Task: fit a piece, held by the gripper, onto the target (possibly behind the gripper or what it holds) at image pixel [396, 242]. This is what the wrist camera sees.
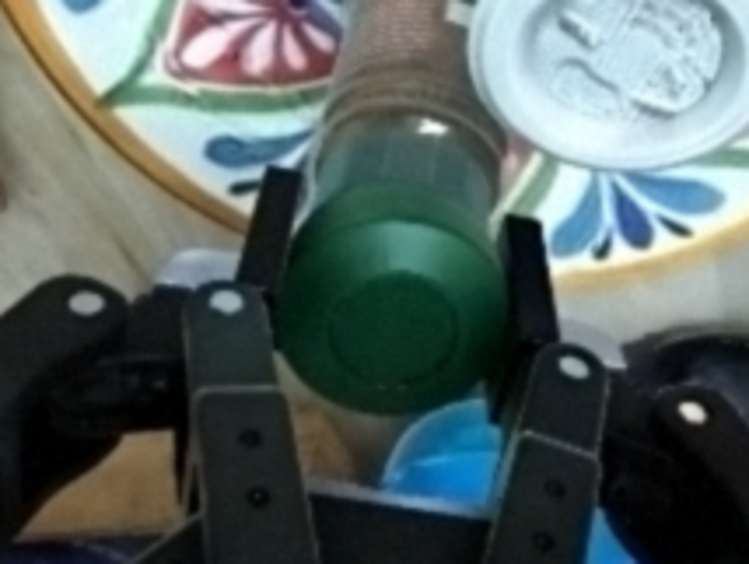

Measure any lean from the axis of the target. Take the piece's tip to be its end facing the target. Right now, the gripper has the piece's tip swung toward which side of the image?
Left

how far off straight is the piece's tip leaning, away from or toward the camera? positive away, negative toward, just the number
+19°
